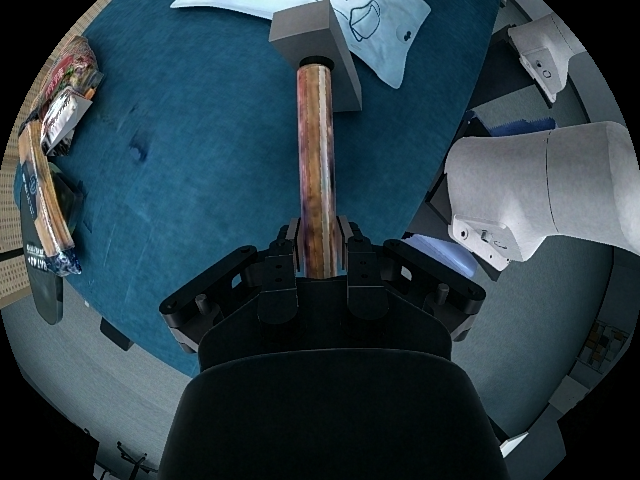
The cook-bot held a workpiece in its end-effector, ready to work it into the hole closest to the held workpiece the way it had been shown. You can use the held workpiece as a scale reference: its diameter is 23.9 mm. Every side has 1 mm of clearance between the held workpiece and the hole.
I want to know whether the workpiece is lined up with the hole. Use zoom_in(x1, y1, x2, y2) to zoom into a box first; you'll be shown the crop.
zoom_in(240, 40, 410, 210)
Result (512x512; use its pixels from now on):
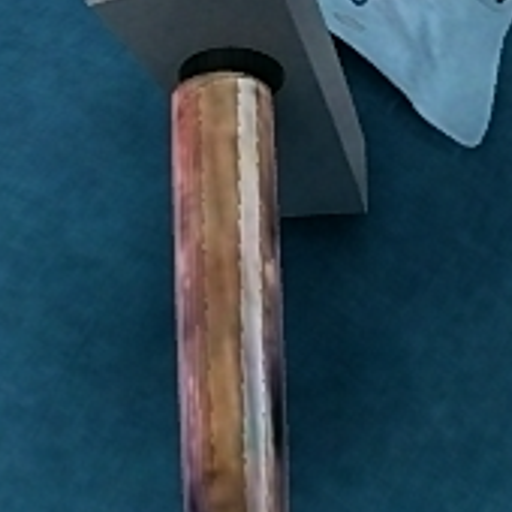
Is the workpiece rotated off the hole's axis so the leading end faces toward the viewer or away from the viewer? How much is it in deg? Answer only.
toward, 4.1°
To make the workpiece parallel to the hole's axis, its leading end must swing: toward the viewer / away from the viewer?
away
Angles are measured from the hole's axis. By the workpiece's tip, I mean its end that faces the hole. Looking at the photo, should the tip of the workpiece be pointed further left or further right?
It should be pointed further right.
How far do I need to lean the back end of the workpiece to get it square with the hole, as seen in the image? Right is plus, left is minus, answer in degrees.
-3.4°
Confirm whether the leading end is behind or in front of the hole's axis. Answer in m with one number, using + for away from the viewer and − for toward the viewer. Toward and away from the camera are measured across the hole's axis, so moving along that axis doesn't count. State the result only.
0.000
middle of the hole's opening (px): (231, 76)
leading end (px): (221, 91)
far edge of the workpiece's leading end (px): (220, 113)
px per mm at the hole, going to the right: 4.1
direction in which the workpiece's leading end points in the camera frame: [-0.04, -0.97, -0.22]
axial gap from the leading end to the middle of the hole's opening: 0.005 m
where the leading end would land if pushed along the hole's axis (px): (221, 77)
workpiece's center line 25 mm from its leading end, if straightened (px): (218, 175)
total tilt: 5.3°
